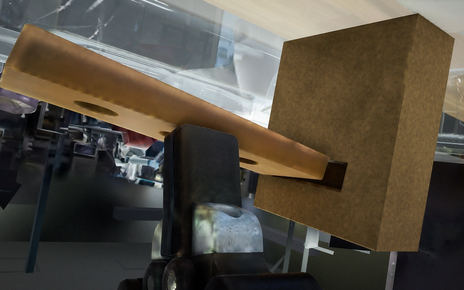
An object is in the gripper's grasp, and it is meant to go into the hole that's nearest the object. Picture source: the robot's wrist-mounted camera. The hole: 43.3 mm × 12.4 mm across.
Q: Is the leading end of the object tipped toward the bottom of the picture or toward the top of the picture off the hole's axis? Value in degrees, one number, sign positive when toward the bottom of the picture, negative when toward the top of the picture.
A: 8
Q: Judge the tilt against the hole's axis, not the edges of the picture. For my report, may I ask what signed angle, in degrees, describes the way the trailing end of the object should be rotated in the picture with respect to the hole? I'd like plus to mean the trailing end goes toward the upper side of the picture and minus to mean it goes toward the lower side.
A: -8°
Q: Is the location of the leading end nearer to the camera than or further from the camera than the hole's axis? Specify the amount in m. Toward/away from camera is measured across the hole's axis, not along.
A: further, 0.0033 m
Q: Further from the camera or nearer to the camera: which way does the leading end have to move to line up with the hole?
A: nearer
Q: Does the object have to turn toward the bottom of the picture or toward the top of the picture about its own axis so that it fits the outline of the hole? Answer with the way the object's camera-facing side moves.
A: down
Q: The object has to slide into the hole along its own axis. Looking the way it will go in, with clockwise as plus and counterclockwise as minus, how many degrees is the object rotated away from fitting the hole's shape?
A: -5°
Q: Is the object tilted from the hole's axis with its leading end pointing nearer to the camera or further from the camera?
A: nearer
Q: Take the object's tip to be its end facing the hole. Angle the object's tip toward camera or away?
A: away
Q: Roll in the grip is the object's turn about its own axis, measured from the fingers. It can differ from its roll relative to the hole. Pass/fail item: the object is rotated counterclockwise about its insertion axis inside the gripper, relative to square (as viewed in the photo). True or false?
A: False
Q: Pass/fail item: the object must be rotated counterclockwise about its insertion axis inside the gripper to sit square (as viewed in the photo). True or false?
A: True
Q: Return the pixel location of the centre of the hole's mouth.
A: (305, 170)
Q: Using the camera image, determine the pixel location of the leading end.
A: (295, 167)
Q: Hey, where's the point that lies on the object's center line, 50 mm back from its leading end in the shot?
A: (202, 131)
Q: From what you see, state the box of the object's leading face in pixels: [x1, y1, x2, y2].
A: [266, 156, 332, 180]
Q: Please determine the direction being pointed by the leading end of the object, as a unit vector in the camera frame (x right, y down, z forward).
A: [0.80, 0.31, 0.52]
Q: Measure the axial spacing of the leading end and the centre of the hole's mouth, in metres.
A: 0.0031 m
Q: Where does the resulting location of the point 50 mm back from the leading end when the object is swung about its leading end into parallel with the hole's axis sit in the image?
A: (200, 150)
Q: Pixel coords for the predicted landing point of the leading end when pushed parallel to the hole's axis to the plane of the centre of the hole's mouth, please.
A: (300, 168)
